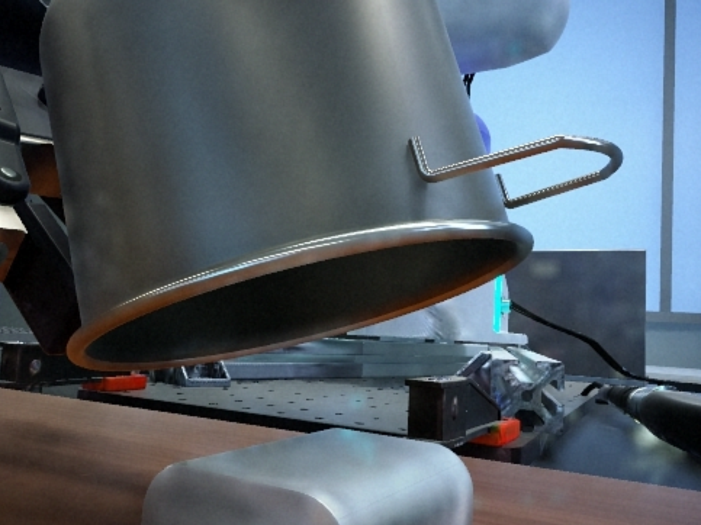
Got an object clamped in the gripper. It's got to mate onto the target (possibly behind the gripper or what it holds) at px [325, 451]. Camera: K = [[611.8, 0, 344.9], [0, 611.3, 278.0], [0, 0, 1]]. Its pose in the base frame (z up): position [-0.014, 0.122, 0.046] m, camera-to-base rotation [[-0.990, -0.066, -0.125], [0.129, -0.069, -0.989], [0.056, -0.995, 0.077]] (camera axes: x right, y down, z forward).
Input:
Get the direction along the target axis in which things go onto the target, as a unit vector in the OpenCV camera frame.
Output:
[-0.06, 1.00, -0.08]
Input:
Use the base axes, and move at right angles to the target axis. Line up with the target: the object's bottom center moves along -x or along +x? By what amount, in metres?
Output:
0.0026 m -x
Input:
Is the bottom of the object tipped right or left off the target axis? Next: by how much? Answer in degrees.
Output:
17 deg right
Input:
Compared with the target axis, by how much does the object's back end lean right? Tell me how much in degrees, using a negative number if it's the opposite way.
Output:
-17
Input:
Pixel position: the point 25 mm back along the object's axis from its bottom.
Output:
(283, 210)
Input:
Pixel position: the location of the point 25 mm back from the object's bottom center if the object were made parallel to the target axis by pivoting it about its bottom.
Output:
(316, 203)
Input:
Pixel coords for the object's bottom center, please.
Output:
(309, 316)
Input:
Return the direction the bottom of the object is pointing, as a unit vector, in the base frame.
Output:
[-0.28, 0.17, -0.95]
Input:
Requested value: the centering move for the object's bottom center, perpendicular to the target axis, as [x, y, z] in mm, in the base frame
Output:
[-2.6, 23.9, 0.0]
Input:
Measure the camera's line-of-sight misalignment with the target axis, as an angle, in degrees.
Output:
78
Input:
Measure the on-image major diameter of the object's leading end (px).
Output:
482
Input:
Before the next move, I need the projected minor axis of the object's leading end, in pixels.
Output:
80
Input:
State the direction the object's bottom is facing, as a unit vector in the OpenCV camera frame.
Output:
[0.24, 0.95, -0.20]
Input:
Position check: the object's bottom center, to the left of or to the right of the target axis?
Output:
left
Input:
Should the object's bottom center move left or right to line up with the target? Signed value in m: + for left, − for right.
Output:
-0.0047
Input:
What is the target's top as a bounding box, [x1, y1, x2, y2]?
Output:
[161, 425, 455, 496]
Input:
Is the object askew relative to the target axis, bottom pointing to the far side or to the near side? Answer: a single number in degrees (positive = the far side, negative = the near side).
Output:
-8
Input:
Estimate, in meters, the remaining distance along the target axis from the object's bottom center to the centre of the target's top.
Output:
0.0239 m
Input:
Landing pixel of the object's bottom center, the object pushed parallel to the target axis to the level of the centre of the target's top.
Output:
(302, 427)
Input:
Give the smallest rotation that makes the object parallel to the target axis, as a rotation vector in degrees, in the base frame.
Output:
[-10, -16, 0]
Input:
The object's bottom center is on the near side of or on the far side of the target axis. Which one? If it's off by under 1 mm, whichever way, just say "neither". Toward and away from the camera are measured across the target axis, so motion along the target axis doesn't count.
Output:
far side
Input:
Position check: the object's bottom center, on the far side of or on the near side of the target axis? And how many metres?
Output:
0.0236 m to the far side
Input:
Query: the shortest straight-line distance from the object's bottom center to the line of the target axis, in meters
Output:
0.0240
